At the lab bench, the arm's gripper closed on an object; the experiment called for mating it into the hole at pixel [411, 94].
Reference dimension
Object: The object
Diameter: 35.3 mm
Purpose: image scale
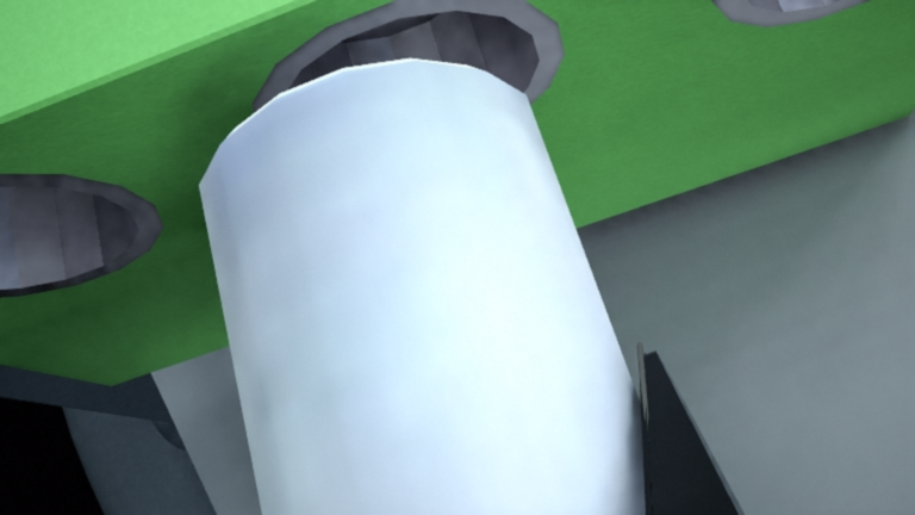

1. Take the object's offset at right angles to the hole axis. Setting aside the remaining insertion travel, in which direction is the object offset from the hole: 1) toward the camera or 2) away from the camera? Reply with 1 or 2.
1
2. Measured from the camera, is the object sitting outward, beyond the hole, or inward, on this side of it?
Inward
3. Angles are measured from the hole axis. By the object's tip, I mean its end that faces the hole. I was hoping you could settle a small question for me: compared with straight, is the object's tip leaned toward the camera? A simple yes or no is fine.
No
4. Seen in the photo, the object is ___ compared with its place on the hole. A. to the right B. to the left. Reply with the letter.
B
